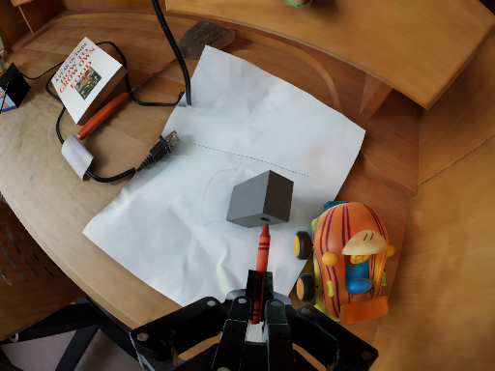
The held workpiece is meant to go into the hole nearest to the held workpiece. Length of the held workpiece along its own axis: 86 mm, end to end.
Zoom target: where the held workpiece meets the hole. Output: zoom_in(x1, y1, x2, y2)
zoom_in(230, 190, 330, 290)
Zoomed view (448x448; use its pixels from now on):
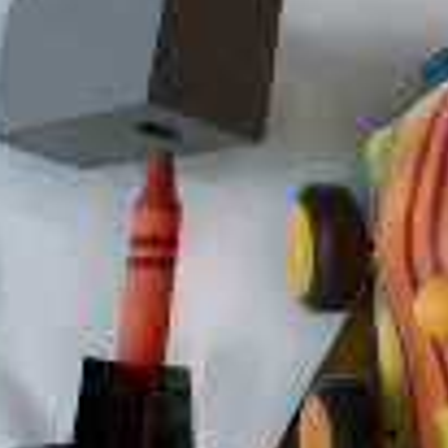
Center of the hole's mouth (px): (163, 132)
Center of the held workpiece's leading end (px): (164, 149)
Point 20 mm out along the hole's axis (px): (145, 238)
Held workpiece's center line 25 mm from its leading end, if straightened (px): (141, 278)
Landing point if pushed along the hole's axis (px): (165, 143)
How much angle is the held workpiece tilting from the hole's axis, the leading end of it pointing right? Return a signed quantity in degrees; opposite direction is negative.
-4
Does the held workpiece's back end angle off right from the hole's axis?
Yes
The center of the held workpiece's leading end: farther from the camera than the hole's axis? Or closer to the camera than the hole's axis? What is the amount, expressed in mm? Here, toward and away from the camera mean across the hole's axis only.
Can't tell exactly from this view: probably between 4 mm closer and 10 mm farther. A closer look or another angle would help.
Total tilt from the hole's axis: 4 degrees
